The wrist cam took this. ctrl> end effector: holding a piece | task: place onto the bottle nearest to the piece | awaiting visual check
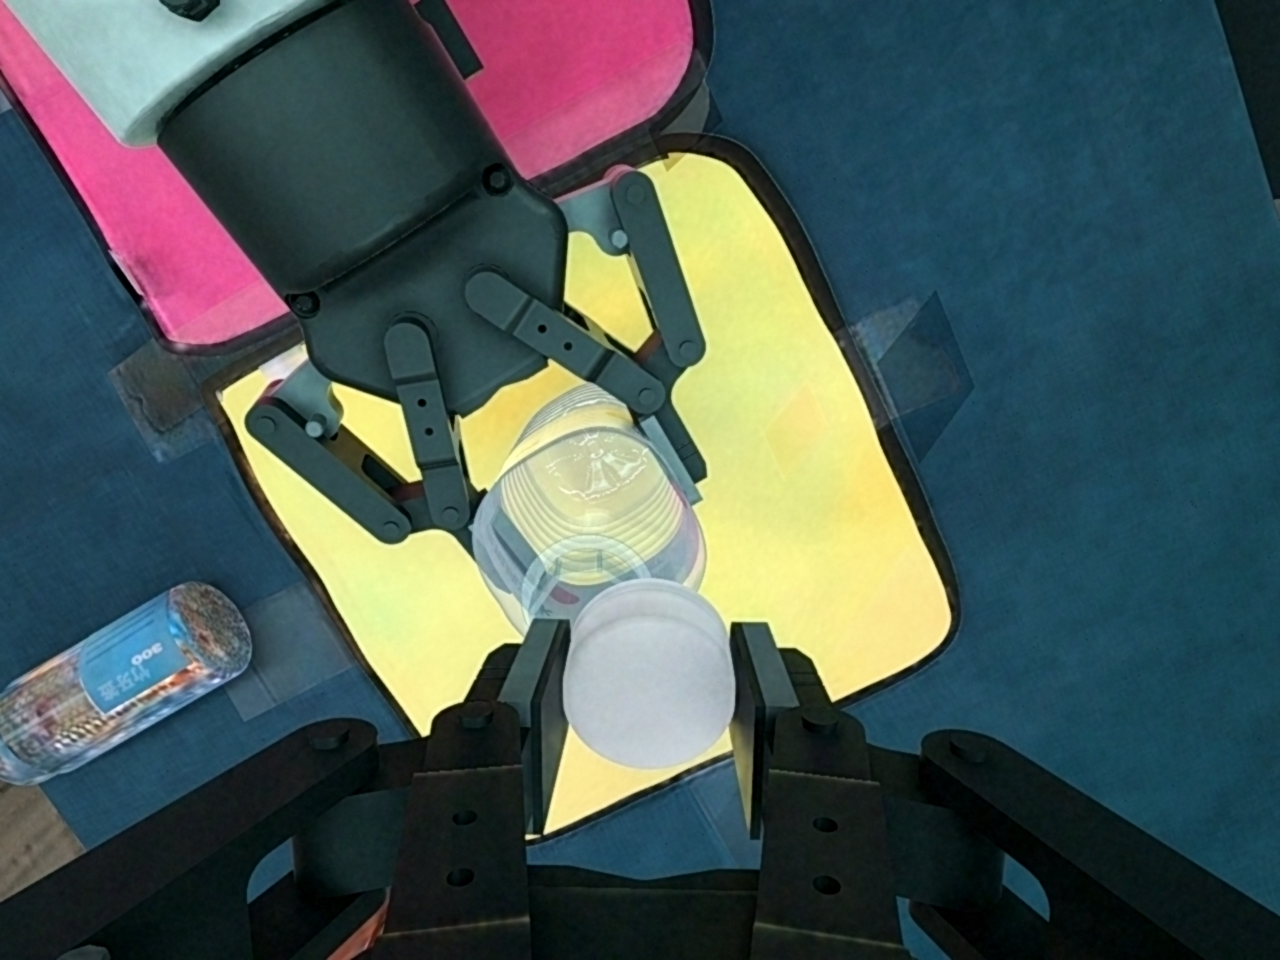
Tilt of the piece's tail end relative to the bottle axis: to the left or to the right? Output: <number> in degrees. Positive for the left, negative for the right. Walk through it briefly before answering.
Leading end at [649, 651]
10 mm back along its center line: [649, 678]
If it were straight, that would be at [652, 673]
The difference has a component of 3.5 px to the left
At about 5.33 px/mm, that's 3.5 / 5.33 = 0.7 mm
Its tail end leans asin(0.7 / 10) = 4° that way, so its leading end points to the right
Answer: 4

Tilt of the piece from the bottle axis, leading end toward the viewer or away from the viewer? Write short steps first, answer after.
If it were straight, the piece would be seen about 24° from end-on
It's seen about 30° from end-on
Its tail end leans 30 - 24 = 6° away from the viewer, so its leading end points toward the viewer
Answer: Toward

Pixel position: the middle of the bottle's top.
[588, 624]

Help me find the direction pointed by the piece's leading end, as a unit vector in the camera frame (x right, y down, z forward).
[0.02, -0.31, 0.95]

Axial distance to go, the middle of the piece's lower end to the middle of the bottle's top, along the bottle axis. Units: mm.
16.2 mm

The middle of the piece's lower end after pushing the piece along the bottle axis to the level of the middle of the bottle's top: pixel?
[645, 620]
